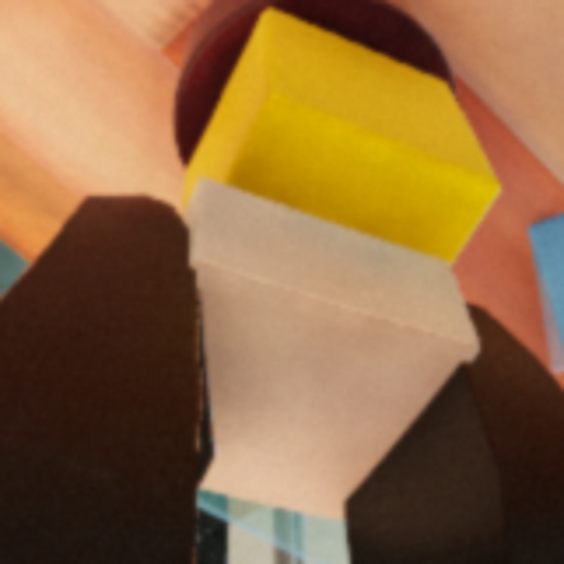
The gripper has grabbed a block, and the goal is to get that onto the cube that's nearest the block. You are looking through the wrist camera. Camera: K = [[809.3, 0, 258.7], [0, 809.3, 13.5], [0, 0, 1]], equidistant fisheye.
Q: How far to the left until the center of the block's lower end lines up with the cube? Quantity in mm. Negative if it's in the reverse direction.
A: -7

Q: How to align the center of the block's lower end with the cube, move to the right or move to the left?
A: right

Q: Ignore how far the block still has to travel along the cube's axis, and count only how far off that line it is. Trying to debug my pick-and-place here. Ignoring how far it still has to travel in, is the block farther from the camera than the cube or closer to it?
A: Farther

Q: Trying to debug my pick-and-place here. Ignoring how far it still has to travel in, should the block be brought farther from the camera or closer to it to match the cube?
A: Closer

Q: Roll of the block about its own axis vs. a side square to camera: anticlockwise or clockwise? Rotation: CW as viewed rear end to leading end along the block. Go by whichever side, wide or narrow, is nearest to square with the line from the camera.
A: clockwise

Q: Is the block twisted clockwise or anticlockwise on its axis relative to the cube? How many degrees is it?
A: anticlockwise, 1°

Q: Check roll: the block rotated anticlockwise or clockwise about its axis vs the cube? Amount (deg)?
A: anticlockwise, 1°
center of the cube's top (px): [333, 247]
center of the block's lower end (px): [273, 320]
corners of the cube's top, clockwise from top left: [269, 92], [508, 186], [383, 367], [164, 297]
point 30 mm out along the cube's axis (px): [364, 458]
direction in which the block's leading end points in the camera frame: [-0.02, -0.31, 0.95]
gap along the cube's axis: 5 mm
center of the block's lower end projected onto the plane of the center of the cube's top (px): [272, 291]
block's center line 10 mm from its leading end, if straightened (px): [276, 385]
